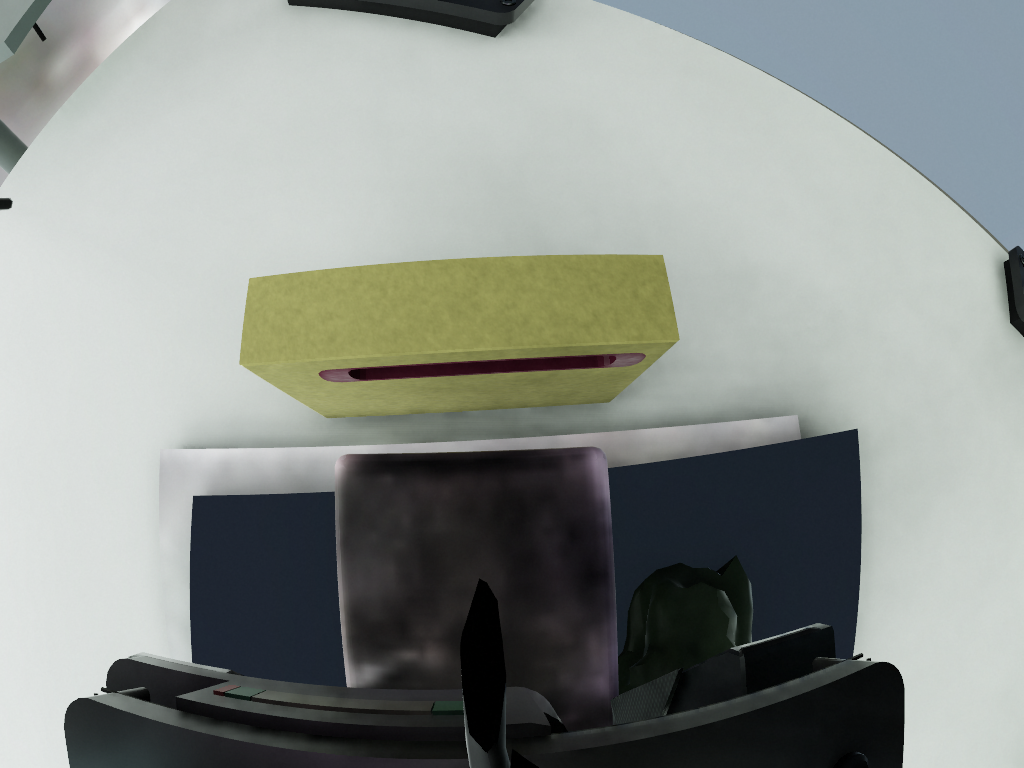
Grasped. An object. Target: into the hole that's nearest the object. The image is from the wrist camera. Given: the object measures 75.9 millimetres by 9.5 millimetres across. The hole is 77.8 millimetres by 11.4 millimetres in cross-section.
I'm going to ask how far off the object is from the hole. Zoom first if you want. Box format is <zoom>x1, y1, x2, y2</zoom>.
<zoom>110, 110, 720, 720</zoom>
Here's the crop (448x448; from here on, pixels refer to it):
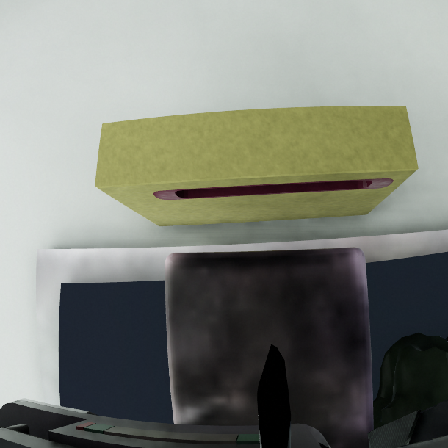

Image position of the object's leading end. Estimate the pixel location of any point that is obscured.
(264,250)

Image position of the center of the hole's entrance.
(273,189)

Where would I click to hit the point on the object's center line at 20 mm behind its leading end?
(266,304)

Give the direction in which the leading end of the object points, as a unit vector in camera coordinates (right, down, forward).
[-0.05, -0.97, 0.25]

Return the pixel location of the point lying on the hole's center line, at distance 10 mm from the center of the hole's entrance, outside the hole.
(275,214)

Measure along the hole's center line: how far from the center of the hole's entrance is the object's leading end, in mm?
23.8 mm

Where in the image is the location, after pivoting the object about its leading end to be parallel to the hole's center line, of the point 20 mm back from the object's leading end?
(267,304)

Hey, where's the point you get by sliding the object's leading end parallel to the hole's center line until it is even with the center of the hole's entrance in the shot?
(261,189)

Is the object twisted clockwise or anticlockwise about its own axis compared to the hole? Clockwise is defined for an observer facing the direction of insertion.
clockwise

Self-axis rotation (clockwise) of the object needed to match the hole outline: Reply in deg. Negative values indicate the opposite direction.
-2

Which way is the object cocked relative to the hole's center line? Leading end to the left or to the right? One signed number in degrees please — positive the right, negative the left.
1

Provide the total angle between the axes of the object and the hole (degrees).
1
